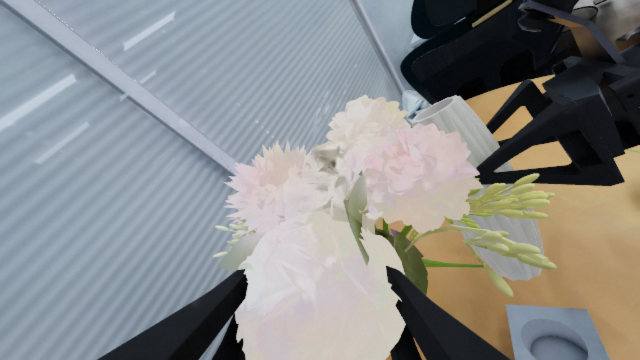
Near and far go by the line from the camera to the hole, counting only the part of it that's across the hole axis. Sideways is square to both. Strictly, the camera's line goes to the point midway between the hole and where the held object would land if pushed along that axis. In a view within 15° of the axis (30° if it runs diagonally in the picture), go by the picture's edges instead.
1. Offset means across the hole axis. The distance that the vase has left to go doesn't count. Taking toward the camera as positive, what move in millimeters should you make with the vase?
-3.1 mm
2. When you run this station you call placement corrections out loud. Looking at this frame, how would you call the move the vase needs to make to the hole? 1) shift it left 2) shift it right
1
